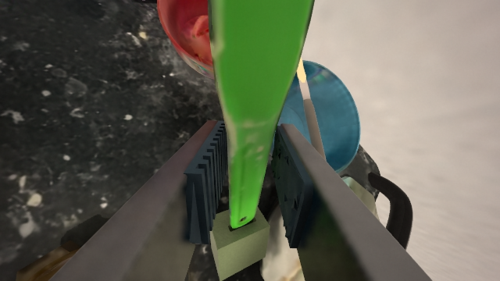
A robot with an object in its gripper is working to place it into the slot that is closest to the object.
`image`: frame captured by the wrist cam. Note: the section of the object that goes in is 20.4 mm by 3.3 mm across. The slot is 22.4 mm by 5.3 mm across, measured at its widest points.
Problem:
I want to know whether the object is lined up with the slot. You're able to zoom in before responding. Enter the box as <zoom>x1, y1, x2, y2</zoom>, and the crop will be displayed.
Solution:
<zoom>190, 110, 320, 240</zoom>
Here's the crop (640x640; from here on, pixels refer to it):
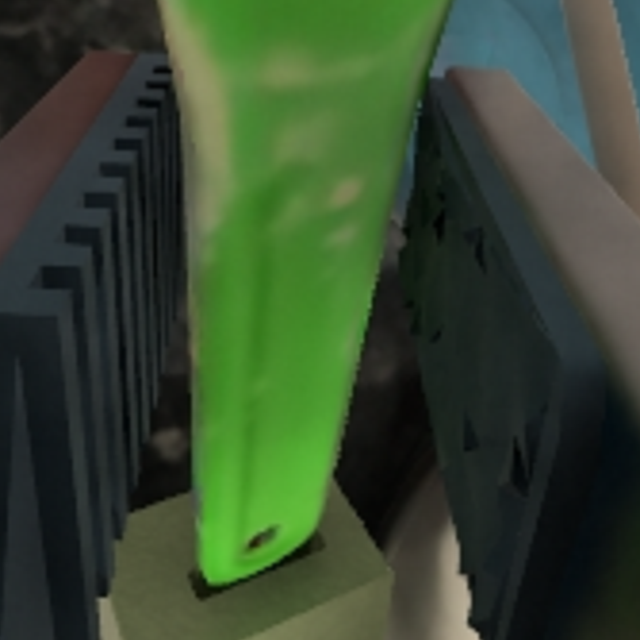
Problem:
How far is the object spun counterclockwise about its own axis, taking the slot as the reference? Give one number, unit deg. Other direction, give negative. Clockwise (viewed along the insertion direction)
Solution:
2
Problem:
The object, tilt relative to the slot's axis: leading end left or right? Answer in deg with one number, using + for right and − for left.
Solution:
-2
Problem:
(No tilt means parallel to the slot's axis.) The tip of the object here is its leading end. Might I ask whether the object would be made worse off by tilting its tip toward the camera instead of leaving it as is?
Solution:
No
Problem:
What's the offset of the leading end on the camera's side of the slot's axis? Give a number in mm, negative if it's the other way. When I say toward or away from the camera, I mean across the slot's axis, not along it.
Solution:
2.0
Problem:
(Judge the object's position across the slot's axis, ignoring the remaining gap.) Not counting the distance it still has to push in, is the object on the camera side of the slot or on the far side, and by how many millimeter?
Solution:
On the camera side, 2.0 mm.
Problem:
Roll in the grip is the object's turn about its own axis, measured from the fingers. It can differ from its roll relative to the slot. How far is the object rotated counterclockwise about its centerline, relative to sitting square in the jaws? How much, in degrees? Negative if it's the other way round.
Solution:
29
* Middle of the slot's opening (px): (258, 559)
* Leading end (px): (259, 559)
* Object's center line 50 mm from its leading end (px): (279, 374)
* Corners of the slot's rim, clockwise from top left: (185, 572), (313, 520), (328, 547), (197, 602)
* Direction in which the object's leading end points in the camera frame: [-0.08, 0.76, 0.64]
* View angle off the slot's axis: 36°
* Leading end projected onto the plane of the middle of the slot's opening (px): (259, 571)
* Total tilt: 14°
